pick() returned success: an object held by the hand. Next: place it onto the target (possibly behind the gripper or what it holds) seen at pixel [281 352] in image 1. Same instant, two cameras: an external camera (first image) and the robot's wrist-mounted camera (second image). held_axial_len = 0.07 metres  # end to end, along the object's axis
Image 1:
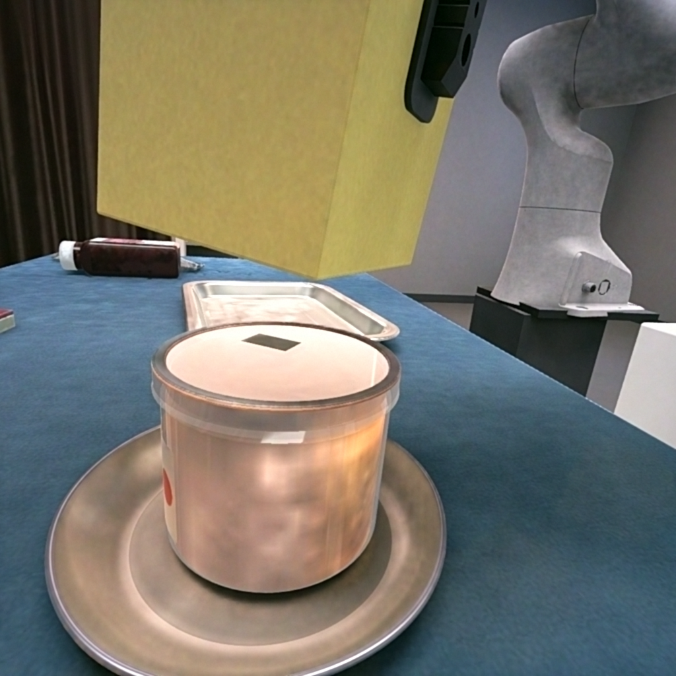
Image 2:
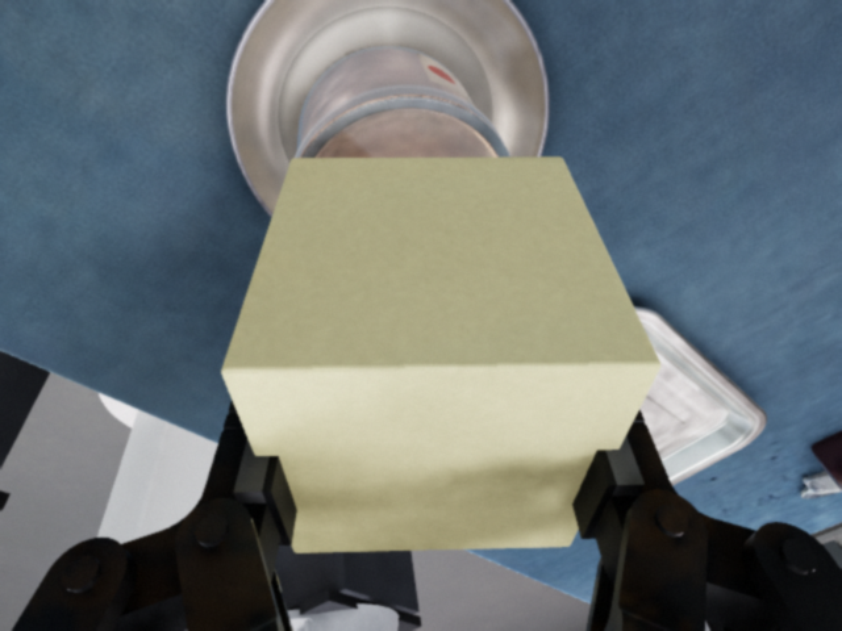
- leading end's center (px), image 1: [275, 243]
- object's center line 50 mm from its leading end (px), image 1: [303, 60]
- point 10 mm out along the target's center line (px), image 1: [283, 325]
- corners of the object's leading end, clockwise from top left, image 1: [95, 213], [254, 223], [411, 265], [315, 282]
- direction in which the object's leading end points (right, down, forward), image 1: [-0.20, 0.93, 0.32]
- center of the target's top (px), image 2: [406, 214]
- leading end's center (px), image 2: [425, 265]
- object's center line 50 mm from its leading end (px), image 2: [432, 400]
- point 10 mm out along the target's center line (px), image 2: [409, 229]
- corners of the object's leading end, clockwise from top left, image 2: [290, 156], [563, 155], [523, 343], [324, 345]
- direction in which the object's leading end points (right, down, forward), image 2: [-0.03, -0.69, 0.72]
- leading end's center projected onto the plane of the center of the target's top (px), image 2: [409, 202]
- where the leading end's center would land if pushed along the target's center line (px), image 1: [271, 355]
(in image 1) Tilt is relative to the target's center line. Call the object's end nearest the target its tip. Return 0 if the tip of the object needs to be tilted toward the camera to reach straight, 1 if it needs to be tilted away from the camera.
0
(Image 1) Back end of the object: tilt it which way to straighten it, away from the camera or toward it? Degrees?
Away from the camera, 2°
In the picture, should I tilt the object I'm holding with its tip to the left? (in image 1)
No
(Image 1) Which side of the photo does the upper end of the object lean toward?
The right.
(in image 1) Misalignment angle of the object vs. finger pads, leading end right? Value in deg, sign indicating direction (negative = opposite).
0
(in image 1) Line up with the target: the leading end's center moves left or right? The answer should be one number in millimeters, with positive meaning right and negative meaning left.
3.5
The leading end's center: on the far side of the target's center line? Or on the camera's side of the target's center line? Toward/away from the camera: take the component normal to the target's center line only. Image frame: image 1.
camera's side
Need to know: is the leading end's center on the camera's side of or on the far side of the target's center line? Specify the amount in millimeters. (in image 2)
camera's side, 4.2 mm
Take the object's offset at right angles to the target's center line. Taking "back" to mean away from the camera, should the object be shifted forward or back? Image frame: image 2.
back
